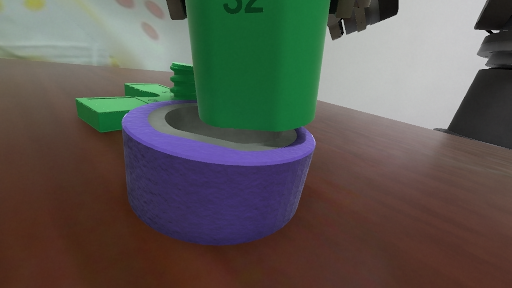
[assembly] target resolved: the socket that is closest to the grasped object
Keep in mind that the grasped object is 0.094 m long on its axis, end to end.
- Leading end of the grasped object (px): (256, 111)
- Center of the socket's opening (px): (227, 120)
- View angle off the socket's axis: 74°
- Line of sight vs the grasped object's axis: 74°
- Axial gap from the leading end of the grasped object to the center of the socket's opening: 6 mm
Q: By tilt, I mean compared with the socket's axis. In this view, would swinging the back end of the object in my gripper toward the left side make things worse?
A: Yes
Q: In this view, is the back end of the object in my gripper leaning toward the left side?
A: Yes
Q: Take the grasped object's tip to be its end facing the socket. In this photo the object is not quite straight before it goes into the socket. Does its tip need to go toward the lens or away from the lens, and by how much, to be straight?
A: Toward the lens, 3°
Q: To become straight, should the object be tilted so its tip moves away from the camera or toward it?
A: It should be tilted so its tip moves toward the camera.
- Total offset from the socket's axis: 11 mm
